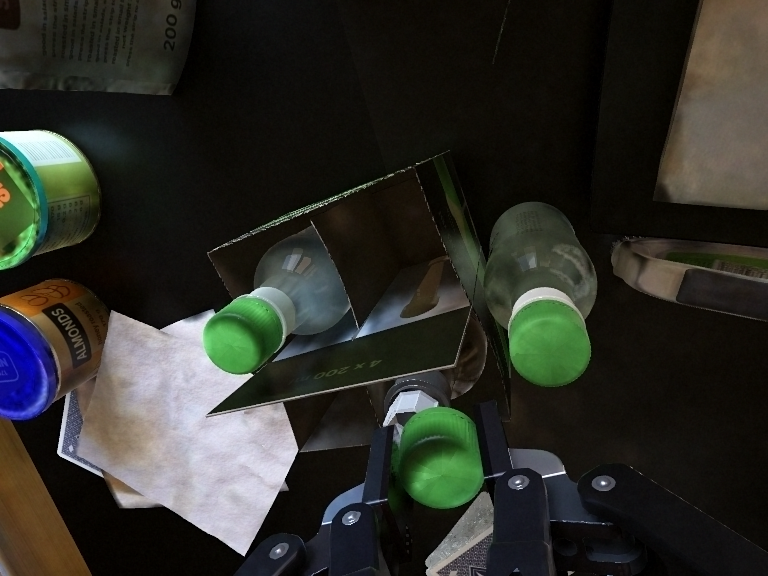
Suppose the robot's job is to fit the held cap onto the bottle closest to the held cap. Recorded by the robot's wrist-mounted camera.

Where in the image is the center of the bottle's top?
[410, 432]

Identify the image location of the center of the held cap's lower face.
[440, 442]

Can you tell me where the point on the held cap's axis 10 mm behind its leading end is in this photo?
[441, 460]

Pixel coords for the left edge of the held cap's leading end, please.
[401, 433]

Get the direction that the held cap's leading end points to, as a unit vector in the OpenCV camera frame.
[0.08, -0.29, 0.95]

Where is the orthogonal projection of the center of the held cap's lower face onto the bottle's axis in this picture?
[401, 461]

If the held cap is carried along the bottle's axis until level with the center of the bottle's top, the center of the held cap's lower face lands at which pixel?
[446, 413]

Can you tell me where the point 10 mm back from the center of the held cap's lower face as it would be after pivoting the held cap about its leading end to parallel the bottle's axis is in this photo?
[436, 461]

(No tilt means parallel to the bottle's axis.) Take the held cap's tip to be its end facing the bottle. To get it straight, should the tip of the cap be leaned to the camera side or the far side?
Lean it 3° to the camera side.

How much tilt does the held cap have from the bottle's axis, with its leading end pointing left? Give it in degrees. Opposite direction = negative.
8

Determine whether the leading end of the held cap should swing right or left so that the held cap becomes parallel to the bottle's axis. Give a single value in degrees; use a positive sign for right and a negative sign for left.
8

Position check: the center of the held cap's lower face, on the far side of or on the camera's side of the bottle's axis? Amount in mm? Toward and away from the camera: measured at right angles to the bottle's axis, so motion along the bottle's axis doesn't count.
camera's side, 11.8 mm

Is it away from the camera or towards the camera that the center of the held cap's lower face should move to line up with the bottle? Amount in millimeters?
away, 11.8 mm

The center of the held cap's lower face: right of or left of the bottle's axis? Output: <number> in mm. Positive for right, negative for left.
10.7
